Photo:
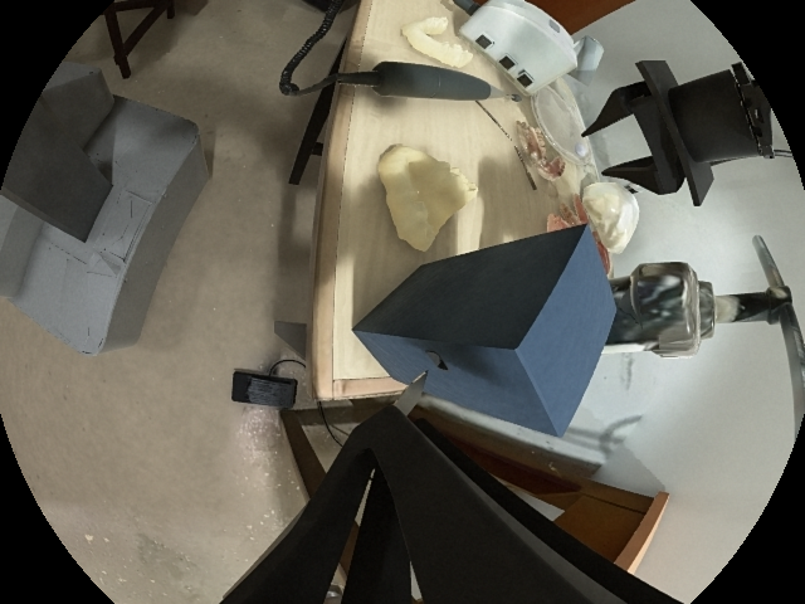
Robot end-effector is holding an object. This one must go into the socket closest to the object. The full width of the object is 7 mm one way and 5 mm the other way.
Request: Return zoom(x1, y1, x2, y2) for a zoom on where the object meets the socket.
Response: zoom(350, 300, 480, 430)
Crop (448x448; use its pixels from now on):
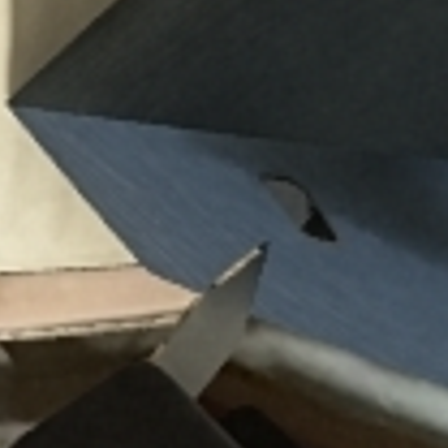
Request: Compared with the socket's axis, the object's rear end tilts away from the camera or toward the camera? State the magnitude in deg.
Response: Toward, 1.8 degrees
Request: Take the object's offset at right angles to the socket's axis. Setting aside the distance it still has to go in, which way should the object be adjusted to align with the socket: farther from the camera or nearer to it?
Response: Farther
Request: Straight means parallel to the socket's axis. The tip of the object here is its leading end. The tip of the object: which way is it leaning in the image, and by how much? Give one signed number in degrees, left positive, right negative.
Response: 6.1°
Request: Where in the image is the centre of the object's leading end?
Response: [267, 243]
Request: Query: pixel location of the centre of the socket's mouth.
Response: [301, 211]
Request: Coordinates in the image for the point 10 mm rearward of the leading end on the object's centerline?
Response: [201, 335]
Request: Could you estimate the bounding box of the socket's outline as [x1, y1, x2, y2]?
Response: [260, 177, 342, 244]
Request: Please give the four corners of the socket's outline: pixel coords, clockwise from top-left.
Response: [260, 177], [298, 184], [342, 244], [304, 235]
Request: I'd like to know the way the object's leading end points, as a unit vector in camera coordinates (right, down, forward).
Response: [0.57, -0.68, 0.45]
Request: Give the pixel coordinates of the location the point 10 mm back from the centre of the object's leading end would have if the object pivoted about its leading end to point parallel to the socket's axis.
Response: [191, 328]
